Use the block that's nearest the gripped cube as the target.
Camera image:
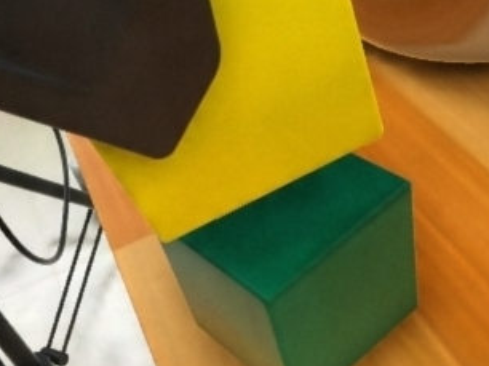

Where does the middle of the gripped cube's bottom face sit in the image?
(240, 123)

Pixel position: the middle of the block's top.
(273, 196)

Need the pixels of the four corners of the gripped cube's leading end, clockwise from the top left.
(123, 112), (303, 19), (387, 137), (164, 247)

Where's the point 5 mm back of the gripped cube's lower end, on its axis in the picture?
(226, 94)

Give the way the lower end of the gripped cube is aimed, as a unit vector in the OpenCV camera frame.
[0.34, 0.54, 0.77]

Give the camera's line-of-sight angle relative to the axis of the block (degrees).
50

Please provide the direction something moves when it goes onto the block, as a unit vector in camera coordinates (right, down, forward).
[0.22, 0.65, 0.73]

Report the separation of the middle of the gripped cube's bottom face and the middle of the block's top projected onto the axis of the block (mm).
14.7

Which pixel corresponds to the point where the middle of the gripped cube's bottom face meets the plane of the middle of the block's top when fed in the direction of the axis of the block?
(262, 205)

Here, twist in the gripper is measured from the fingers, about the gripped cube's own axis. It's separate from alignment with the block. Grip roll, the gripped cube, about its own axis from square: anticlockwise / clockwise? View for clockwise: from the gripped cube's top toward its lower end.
Clockwise

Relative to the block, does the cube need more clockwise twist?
No.

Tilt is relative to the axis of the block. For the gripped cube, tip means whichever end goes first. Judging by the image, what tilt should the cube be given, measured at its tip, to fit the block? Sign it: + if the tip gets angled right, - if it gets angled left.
-8°

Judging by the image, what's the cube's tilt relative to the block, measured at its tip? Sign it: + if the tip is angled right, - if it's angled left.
8°

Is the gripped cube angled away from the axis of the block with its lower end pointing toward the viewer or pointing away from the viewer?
Away

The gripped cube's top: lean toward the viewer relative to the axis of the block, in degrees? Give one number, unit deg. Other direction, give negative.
+5

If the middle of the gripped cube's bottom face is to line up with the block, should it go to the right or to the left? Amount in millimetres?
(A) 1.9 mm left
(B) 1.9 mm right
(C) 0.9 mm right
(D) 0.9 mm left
B

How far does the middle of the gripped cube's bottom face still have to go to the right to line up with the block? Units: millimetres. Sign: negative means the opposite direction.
+1.9

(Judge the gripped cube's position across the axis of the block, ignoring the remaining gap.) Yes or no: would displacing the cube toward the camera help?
No
